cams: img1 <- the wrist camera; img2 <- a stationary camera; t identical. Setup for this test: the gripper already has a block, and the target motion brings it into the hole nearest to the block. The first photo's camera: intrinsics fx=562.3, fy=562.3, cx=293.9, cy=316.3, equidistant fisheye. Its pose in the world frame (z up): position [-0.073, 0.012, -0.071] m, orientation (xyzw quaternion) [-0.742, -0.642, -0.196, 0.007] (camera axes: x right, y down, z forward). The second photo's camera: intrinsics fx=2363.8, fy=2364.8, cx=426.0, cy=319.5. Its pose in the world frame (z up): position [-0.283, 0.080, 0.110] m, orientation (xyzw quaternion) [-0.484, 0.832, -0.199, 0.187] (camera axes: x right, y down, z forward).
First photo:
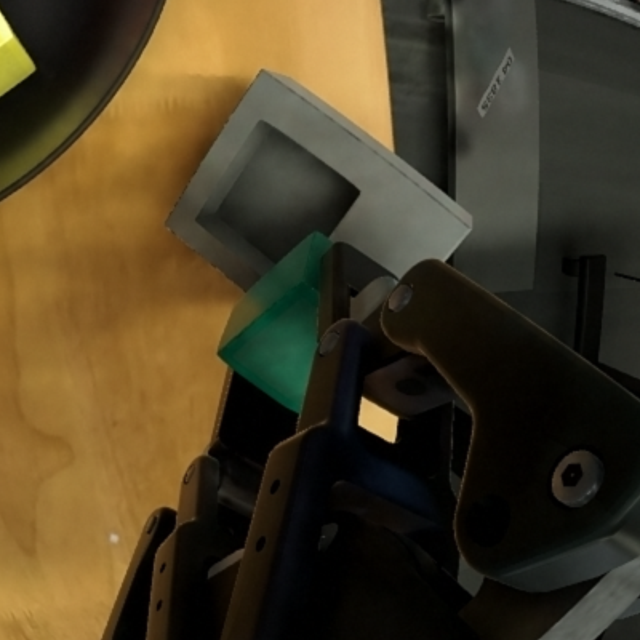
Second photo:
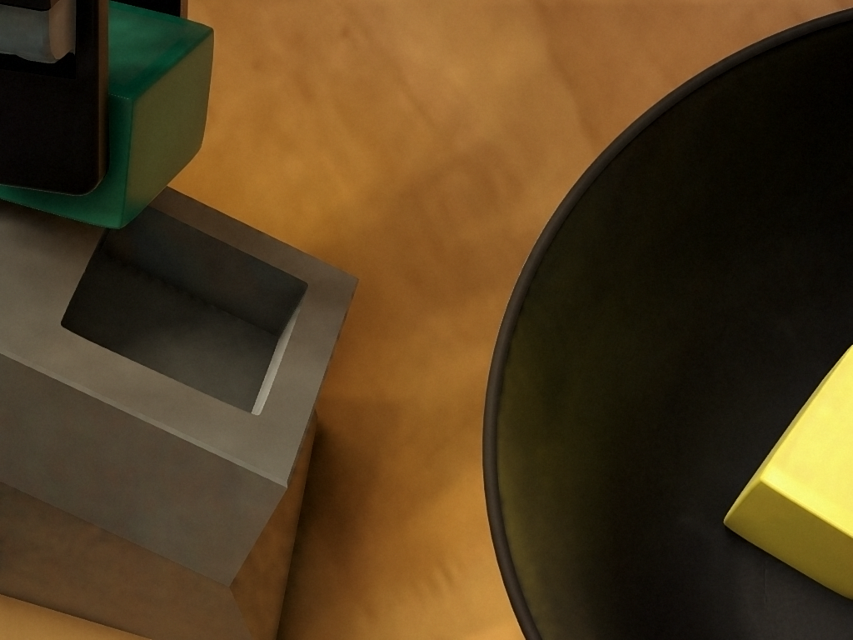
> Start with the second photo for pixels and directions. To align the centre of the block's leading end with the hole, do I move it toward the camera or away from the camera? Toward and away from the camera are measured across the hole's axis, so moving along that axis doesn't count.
Toward

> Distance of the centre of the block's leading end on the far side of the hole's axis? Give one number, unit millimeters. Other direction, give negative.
12.5

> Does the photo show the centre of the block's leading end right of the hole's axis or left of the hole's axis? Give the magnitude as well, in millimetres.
27.5 mm left

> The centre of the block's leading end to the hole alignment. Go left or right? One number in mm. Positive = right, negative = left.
27.5

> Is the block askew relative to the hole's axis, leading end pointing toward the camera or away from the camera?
Toward

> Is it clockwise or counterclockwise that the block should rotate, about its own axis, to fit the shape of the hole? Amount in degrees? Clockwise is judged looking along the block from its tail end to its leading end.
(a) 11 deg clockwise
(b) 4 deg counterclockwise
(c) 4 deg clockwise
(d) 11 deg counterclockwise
d

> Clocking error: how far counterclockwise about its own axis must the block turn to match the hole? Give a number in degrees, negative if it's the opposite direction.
11

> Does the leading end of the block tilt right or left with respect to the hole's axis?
Right

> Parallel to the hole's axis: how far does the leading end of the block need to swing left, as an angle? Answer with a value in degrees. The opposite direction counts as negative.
18
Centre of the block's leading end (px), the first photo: (317, 303)
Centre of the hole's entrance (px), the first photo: (273, 206)
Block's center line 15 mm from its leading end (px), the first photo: (312, 335)
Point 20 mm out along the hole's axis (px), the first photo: (247, 216)
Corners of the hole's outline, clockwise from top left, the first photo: (261, 115), (363, 192), (285, 295), (193, 221)
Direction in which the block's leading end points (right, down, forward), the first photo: [0.11, -0.56, 0.82]
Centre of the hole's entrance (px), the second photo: (188, 303)
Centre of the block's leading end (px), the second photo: (75, 165)
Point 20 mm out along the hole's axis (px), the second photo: (230, 220)
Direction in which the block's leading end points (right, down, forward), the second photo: [-0.13, 0.84, 0.52]
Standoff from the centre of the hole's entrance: 6.6 mm
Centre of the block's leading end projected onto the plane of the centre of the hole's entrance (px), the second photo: (63, 192)
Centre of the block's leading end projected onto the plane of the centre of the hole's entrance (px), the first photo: (323, 297)
